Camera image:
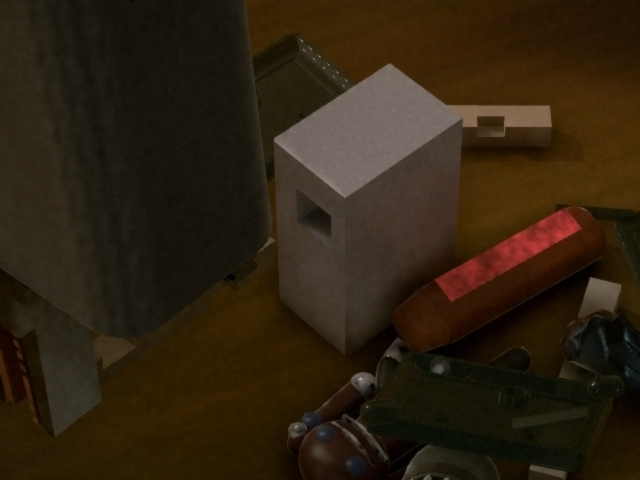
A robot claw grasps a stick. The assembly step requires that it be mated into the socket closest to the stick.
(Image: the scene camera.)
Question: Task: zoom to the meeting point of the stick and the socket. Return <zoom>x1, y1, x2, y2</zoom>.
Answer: <zoom>200, 140, 380, 320</zoom>
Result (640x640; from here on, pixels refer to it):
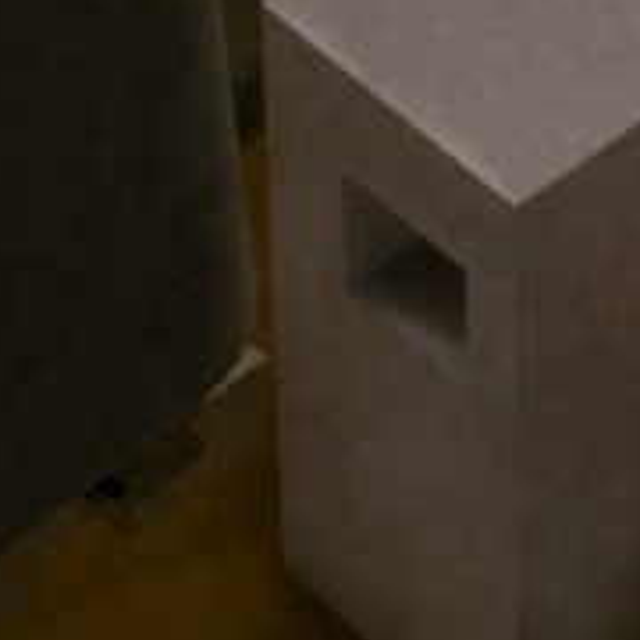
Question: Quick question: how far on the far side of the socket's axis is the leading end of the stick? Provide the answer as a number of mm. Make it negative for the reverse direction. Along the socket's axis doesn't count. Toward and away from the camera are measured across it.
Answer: -6.5
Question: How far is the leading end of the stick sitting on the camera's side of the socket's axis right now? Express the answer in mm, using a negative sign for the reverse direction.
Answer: 6.5
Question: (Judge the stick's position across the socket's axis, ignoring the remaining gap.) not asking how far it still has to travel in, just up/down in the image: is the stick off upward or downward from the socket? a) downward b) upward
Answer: b
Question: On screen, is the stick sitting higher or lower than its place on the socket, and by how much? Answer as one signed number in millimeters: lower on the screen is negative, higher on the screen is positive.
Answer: +2.0 mm
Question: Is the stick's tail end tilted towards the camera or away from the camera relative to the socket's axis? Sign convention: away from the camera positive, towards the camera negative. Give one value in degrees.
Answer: -11
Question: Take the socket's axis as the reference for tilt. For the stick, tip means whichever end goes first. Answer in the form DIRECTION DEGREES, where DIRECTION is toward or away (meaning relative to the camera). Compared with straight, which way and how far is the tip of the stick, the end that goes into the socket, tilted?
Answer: away 11
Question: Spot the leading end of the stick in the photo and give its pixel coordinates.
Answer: (219, 372)
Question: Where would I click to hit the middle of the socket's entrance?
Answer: (404, 279)
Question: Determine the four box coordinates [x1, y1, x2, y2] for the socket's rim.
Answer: [341, 169, 467, 389]
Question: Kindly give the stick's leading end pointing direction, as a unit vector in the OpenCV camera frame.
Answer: [0.66, -0.46, 0.60]
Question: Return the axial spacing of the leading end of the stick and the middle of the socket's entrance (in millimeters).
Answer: 20.1 mm
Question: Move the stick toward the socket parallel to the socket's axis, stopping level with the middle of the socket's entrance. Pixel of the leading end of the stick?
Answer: (420, 236)
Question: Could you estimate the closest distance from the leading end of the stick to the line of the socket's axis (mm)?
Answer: 6.8 mm
